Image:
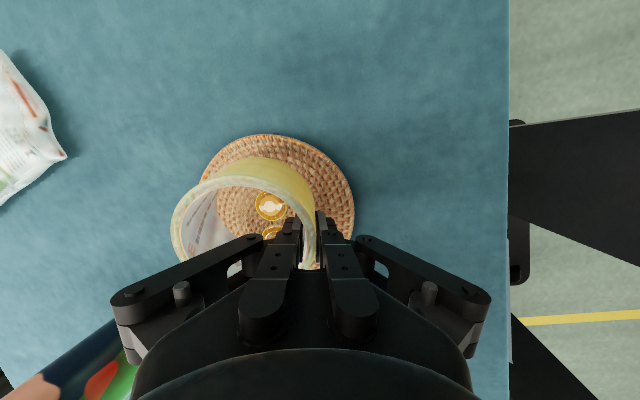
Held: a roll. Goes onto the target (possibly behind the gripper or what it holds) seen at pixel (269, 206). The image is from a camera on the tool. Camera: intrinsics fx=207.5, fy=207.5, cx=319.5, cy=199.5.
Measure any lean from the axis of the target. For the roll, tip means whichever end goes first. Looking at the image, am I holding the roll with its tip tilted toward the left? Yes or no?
Yes
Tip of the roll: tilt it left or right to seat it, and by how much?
Right by 10°
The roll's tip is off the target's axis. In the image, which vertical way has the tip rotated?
Up
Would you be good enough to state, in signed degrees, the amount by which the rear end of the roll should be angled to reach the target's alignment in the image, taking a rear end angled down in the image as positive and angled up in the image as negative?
-9°
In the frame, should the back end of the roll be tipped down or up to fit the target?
up
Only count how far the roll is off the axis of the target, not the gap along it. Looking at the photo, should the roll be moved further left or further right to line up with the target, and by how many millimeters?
Further right, 1.9 mm
